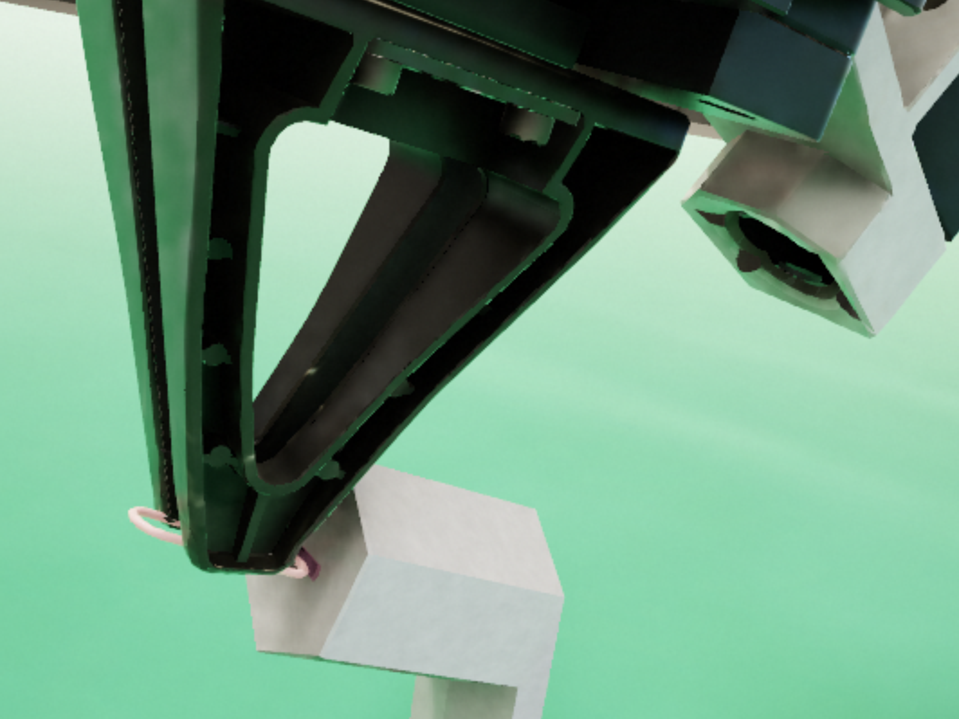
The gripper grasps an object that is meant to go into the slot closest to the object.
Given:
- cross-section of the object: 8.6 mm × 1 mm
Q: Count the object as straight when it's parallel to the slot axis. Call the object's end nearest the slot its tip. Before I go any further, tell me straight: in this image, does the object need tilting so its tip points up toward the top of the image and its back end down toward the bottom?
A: Yes
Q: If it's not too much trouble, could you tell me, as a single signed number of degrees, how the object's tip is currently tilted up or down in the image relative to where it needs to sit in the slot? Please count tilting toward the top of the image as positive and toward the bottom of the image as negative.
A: -4°
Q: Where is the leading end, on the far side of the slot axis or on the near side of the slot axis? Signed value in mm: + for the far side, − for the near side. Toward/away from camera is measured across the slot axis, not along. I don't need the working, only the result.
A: -2.2
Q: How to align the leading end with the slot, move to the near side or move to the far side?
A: far side
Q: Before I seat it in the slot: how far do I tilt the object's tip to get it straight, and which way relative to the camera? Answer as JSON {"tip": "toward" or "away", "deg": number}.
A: {"tip": "toward", "deg": 2}
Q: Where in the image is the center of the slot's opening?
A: [301, 555]
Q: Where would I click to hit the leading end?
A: [305, 566]
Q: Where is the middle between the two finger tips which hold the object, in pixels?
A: [217, 547]
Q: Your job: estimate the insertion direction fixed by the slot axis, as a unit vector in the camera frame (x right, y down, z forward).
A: [0.75, 0.27, 0.60]
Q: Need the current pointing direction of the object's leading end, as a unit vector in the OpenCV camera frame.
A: [0.72, 0.33, 0.61]
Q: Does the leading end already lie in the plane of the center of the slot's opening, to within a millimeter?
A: yes
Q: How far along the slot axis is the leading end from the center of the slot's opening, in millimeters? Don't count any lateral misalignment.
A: 0.4 mm
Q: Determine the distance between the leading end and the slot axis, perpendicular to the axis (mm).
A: 2.6 mm
